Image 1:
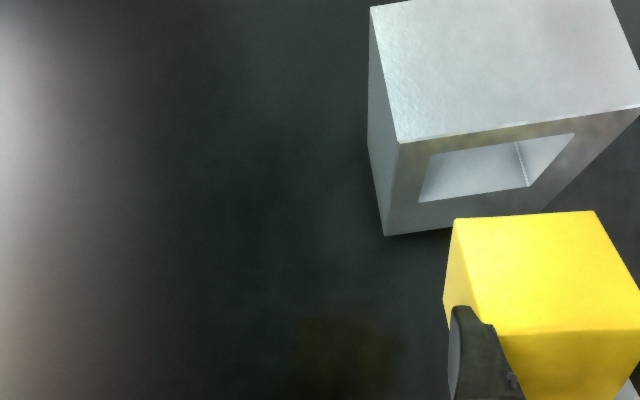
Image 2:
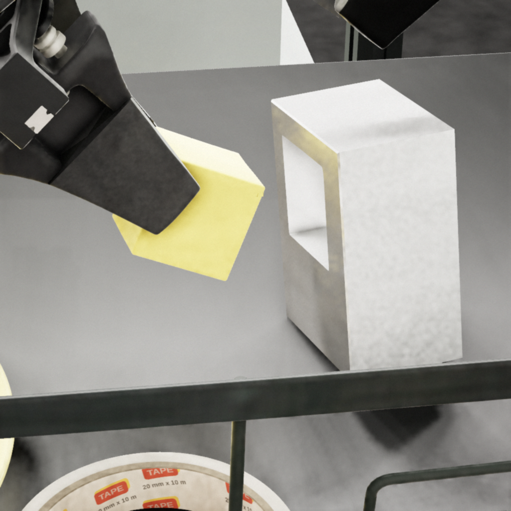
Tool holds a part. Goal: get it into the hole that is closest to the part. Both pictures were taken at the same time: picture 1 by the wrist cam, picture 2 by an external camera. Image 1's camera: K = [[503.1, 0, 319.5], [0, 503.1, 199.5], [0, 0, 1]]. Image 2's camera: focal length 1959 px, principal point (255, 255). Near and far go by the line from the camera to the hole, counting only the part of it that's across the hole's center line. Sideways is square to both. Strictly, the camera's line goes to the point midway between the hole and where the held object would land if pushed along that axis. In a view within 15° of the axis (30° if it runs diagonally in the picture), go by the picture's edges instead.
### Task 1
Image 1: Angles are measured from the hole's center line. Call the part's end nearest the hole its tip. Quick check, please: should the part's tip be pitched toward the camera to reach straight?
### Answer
Yes
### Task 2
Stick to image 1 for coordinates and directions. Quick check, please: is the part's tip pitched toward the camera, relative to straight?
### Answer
No
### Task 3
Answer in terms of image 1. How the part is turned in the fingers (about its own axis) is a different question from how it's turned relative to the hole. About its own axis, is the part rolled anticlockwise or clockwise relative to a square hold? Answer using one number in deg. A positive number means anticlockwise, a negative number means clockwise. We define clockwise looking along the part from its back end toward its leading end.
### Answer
1
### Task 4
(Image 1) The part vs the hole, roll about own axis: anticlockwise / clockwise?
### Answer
Clockwise
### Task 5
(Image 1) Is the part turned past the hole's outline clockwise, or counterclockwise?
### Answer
clockwise
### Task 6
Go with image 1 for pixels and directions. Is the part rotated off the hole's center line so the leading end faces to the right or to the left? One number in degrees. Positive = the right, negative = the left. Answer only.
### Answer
-4
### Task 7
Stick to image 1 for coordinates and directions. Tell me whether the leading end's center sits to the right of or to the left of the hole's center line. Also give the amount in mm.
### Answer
Right, 0.2 mm
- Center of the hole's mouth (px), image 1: (487, 171)
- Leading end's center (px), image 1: (511, 257)
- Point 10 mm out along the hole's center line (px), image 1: (496, 204)
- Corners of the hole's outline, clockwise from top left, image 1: (431, 154), (577, 132), (531, 185), (416, 203)
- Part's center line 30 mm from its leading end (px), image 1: (548, 358)
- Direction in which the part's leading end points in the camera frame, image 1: [0.00, -0.68, 0.73]
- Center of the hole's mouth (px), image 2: (305, 201)
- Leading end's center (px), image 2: (233, 216)
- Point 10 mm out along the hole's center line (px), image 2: (277, 207)
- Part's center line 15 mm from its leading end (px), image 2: (193, 204)
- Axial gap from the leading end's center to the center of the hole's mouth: 25.8 mm
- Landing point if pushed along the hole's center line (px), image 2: (305, 201)
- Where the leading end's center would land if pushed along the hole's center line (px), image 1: (488, 171)
